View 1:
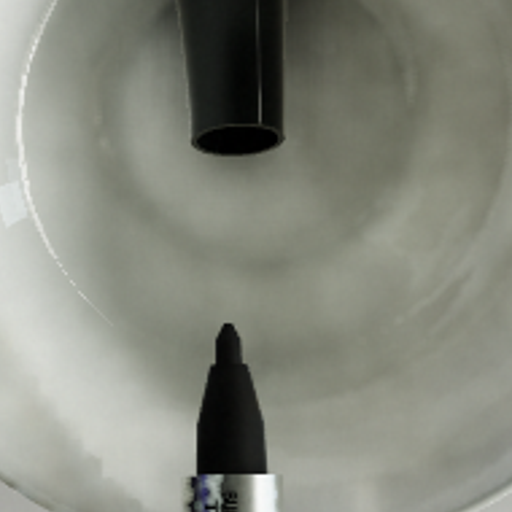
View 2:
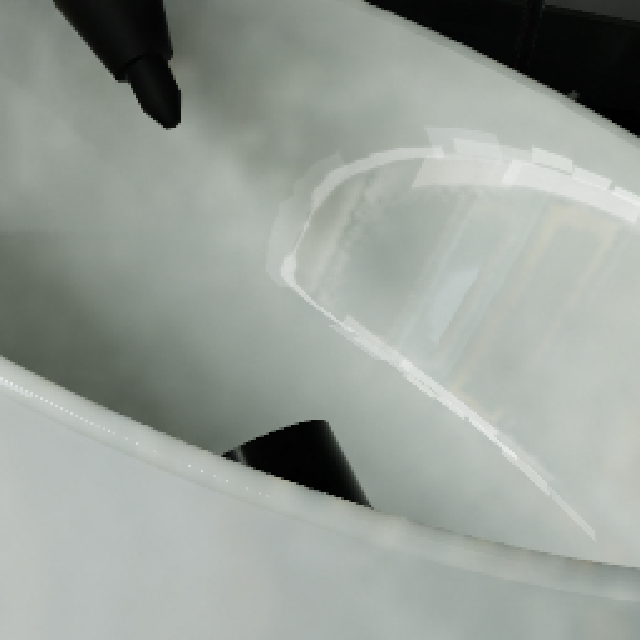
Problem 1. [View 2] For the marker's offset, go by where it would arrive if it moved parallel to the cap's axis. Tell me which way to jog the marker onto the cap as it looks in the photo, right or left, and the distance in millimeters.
Left, 7 millimeters
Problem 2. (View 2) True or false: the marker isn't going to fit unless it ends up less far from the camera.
False
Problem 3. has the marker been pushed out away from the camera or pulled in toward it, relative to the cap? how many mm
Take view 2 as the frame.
pulled in toward the camera, 2 mm
